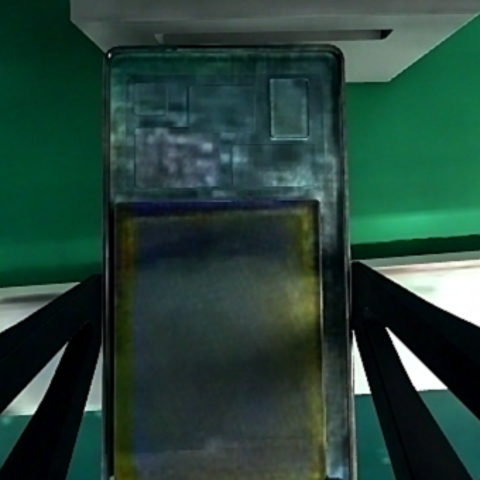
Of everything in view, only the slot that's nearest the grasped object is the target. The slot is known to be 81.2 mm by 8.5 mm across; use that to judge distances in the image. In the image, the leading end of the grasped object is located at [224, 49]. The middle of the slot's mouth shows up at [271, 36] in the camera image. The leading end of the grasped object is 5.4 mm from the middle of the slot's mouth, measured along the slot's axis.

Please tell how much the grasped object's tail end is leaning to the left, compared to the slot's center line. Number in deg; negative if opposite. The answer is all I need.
-0.6
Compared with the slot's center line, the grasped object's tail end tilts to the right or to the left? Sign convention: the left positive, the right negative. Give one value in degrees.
-0.6
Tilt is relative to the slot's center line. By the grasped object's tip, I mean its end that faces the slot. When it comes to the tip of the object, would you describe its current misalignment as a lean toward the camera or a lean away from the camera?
Away
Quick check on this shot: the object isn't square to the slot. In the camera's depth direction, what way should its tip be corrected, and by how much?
Toward the camera, 4.7°
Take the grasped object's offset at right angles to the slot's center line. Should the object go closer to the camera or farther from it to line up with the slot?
Farther
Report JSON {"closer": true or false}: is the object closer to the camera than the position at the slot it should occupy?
{"closer": true}
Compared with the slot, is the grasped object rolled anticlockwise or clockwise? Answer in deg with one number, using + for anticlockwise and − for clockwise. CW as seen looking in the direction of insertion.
-2.8
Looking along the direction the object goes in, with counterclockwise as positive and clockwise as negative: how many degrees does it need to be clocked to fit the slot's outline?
2.8°
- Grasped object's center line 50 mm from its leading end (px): [226, 195]
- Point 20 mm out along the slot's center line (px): [271, 94]
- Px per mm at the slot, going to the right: 2.9
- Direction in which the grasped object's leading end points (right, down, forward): [-0.01, -1.00, 0.05]
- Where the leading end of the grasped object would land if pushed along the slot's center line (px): [224, 33]
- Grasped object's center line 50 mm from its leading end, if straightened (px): [225, 195]
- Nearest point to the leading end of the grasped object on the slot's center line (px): [271, 52]
